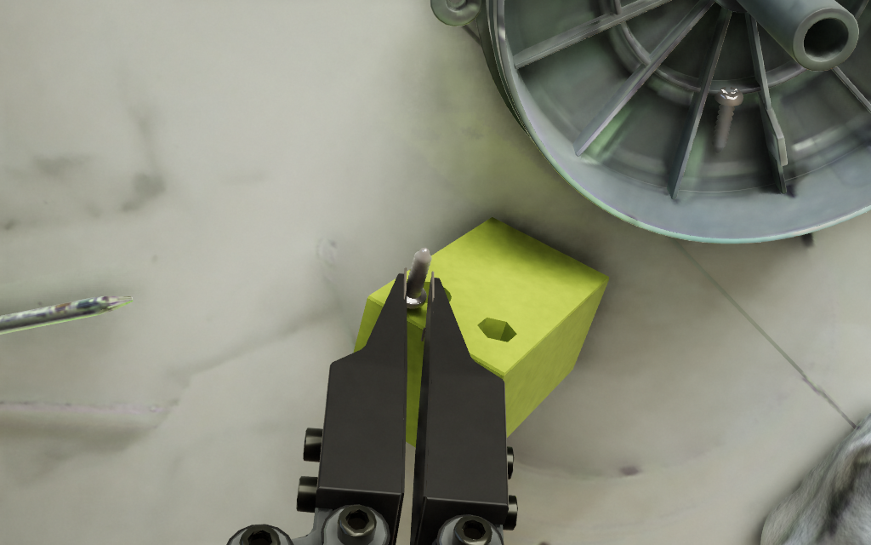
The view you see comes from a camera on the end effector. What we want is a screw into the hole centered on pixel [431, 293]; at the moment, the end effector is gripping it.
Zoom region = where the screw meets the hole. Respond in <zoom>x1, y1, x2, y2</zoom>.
<zoom>330, 230, 500, 400</zoom>
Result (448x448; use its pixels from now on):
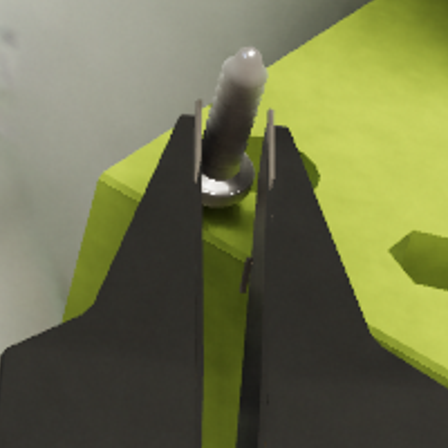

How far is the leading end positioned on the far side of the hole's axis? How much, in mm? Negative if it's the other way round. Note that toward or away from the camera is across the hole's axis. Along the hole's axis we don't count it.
-7.8

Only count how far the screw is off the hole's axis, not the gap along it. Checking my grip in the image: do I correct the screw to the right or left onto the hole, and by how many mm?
Right, 3.8 mm

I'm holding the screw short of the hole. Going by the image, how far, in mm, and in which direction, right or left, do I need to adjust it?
3.8 mm, right

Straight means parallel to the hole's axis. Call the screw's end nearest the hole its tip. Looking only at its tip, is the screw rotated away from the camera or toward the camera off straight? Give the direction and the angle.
Away from the camera, 14.2°

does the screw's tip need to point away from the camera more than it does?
no
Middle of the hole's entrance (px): (267, 166)
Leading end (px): (211, 185)
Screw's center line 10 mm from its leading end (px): (237, 96)
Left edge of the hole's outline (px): (215, 151)
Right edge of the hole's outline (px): (320, 181)
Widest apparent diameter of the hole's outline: 107 px
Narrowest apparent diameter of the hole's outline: 57 px
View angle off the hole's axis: 58.2°
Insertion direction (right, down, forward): [-0.24, 0.83, 0.51]
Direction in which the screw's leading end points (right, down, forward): [-0.21, 0.68, 0.70]
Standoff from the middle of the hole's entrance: 1.8 mm
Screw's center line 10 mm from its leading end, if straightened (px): (242, 76)
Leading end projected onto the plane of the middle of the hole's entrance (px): (205, 204)
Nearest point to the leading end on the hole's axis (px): (273, 147)
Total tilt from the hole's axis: 14.2°
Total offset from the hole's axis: 8.7 mm
